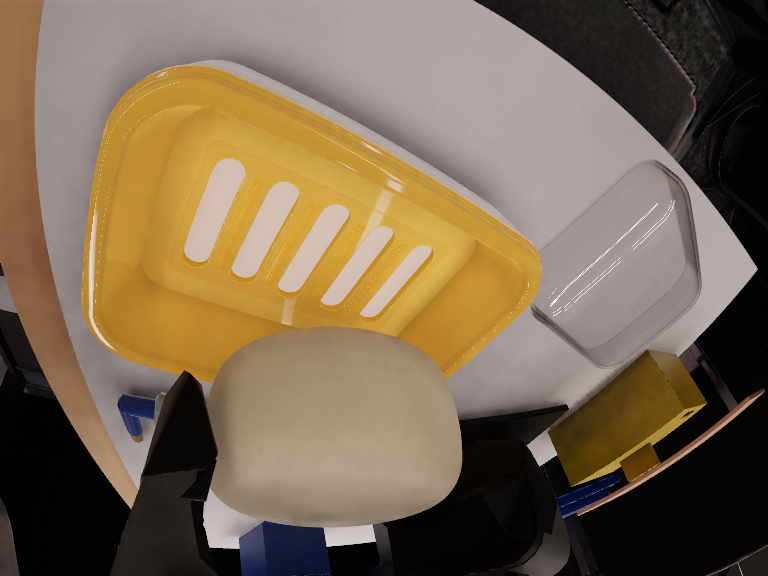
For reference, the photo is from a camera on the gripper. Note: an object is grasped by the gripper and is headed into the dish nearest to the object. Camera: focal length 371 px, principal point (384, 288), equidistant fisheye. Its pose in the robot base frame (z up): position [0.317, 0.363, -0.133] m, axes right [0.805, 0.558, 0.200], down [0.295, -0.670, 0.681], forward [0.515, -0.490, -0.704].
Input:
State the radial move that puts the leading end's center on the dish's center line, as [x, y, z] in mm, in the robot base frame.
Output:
[-10.9, 15.2, 0.0]

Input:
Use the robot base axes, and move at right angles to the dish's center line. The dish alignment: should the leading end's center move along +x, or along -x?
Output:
-x

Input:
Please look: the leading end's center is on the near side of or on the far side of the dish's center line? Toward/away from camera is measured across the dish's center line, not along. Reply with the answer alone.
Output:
Far side

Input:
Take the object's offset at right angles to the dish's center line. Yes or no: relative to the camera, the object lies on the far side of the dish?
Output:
Yes

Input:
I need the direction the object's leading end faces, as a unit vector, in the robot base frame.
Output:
[0.09, 0.03, -0.99]

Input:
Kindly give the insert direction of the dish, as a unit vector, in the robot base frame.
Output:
[0.00, 0.00, -1.00]

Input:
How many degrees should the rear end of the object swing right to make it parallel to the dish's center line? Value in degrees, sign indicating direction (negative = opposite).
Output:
6

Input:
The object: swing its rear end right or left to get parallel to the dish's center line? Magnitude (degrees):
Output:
Right, 6 degrees

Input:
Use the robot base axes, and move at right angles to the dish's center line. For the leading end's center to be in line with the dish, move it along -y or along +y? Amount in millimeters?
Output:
+y, 15.2 mm

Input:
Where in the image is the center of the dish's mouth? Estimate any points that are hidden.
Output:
(315, 315)

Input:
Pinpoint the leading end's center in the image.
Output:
(330, 396)

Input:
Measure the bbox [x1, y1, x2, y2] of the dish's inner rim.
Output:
[94, 80, 546, 411]

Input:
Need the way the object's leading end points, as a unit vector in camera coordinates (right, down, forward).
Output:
[-0.10, -0.67, 0.73]

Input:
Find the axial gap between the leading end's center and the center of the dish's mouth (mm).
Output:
15.0 mm

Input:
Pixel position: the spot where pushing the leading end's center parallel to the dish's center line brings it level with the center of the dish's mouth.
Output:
(324, 354)
